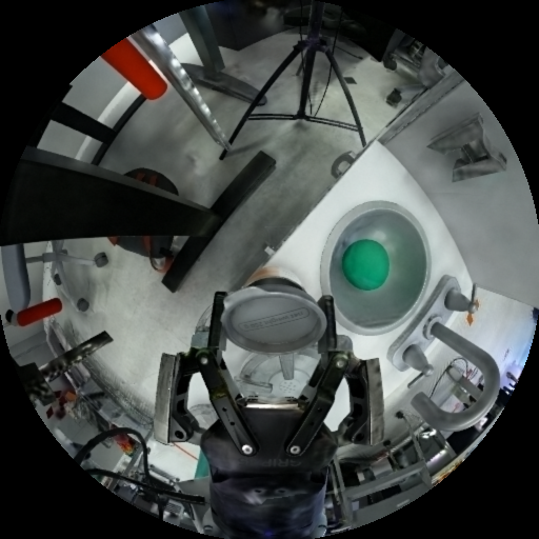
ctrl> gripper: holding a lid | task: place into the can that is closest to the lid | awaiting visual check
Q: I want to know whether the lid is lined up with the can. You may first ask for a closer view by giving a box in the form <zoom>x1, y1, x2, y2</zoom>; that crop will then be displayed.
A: <zoom>190, 220, 370, 400</zoom>
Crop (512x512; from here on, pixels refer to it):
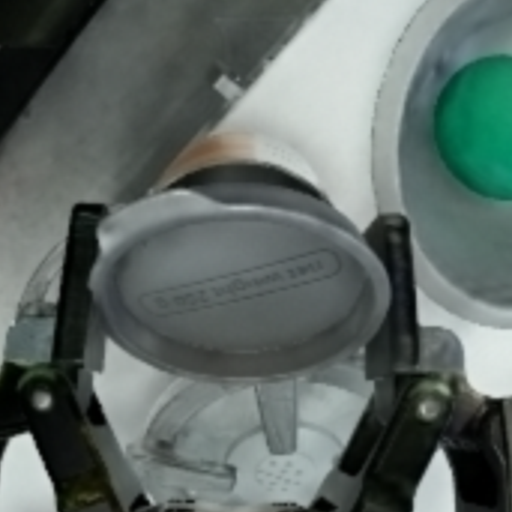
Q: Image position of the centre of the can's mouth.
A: (237, 271)
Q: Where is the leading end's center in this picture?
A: (239, 282)
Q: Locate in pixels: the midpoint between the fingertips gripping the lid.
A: (238, 201)
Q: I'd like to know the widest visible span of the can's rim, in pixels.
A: 219 px
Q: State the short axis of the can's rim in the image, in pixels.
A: 201 px
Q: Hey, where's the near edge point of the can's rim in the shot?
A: (240, 161)
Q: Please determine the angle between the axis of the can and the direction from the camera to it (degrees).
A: 23°
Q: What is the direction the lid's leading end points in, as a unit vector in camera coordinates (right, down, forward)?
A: [0.03, -0.59, 0.80]
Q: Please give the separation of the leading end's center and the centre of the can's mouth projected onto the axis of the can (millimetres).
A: 26.4 mm
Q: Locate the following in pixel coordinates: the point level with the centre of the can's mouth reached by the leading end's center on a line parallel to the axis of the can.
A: (240, 243)
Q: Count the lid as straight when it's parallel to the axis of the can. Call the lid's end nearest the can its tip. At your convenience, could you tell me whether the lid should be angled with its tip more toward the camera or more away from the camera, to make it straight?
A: Away
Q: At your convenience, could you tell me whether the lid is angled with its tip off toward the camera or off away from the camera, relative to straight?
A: Toward
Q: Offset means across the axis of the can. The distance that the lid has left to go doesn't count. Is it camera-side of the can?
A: Yes.
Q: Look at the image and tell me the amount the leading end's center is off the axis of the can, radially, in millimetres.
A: 8.4 mm
